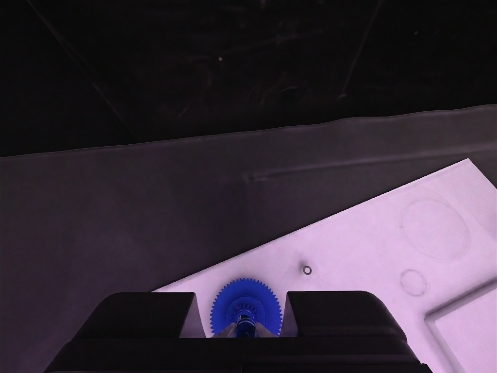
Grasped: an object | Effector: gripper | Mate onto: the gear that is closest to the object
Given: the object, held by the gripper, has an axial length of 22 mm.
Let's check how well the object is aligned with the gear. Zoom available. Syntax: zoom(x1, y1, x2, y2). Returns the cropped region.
zoom(190, 270, 290, 370)
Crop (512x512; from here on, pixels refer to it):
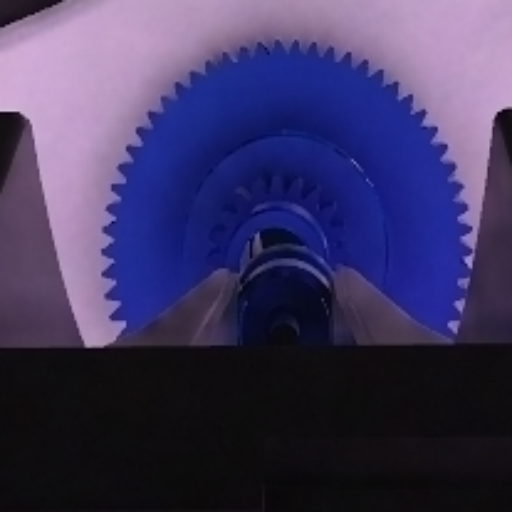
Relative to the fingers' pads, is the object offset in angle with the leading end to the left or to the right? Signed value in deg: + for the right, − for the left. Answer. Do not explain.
0
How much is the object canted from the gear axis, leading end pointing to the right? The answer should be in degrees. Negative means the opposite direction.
-1
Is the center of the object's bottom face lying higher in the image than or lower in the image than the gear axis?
lower
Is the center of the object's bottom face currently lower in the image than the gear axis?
yes
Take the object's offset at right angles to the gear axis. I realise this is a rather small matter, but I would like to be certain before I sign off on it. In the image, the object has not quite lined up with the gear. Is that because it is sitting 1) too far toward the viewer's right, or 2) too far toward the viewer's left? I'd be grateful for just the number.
1
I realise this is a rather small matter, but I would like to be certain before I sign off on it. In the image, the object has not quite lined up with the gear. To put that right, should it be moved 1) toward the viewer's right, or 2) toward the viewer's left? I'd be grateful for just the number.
2
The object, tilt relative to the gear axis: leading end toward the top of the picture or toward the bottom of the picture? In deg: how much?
0°
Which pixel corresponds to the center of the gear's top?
(275, 268)
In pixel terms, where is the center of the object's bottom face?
(286, 308)
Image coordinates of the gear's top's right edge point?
(329, 268)
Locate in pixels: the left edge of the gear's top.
(221, 267)
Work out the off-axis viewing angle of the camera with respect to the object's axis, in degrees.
9°
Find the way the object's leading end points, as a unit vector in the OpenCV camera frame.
[0.00, 0.40, 0.92]
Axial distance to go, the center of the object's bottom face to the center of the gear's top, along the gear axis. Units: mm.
Hard to tell from nearly end-on: about 0 to 19 mm. A look from the side would settle it.
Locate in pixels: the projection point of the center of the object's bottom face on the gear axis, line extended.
(270, 285)
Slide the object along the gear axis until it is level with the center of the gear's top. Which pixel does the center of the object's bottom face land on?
(290, 288)
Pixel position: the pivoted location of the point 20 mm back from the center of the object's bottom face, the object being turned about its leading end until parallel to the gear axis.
(280, 339)
